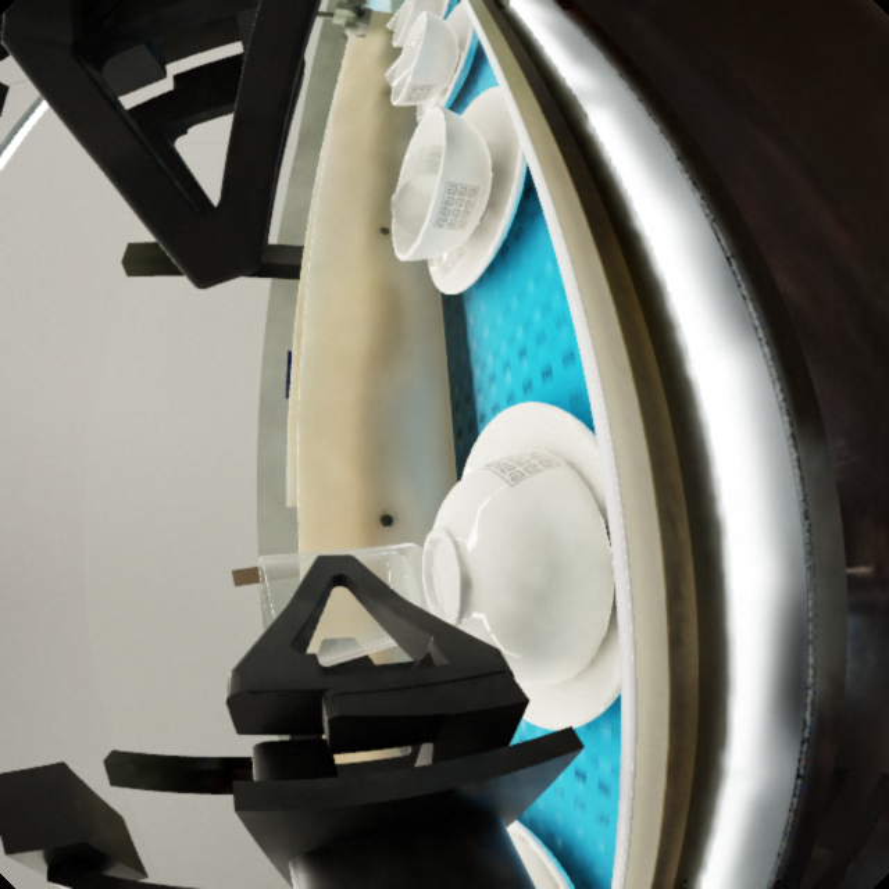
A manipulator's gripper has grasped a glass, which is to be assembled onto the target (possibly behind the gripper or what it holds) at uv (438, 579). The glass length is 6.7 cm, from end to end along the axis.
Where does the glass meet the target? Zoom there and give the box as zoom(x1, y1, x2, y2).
zoom(200, 440, 480, 720)
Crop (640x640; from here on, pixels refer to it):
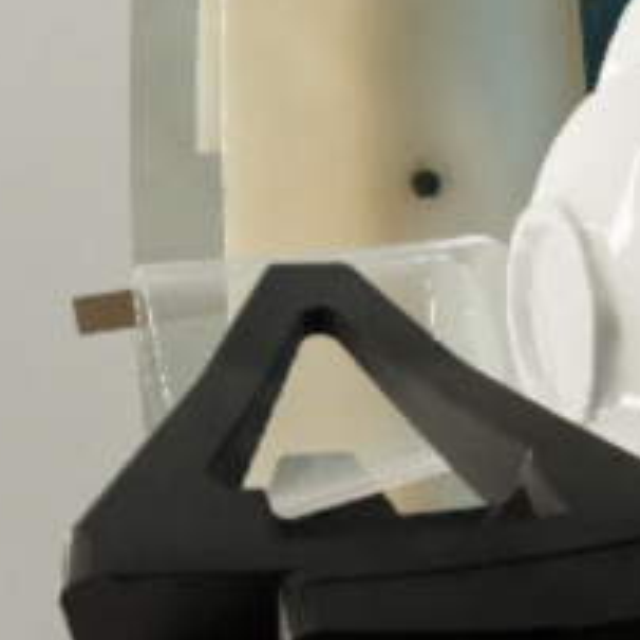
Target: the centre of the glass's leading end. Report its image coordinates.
(508, 337)
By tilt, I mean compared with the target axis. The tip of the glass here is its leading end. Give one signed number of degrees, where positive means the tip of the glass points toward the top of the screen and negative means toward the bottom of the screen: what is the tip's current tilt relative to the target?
7
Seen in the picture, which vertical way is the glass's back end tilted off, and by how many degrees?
Down, 7°
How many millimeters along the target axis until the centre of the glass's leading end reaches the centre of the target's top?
6.9 mm
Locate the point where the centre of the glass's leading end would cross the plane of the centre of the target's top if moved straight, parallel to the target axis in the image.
(542, 333)
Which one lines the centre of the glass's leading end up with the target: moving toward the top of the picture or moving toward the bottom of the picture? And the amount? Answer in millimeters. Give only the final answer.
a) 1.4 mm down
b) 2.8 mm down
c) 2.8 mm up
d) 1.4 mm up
c
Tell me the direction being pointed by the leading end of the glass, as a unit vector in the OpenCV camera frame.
[0.86, -0.06, 0.50]
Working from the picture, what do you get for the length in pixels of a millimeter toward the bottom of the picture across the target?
5.2
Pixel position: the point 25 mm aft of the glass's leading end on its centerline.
(385, 364)
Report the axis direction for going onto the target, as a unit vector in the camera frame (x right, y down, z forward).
[0.93, 0.01, 0.37]
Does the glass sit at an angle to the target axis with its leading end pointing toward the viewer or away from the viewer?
away
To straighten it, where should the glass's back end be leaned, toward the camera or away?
It should be leaned away from the camera.
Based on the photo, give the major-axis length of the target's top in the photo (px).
234
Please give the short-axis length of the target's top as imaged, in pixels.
83
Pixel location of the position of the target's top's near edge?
(590, 312)
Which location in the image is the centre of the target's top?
(544, 318)
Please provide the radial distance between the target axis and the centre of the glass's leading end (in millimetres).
3.3
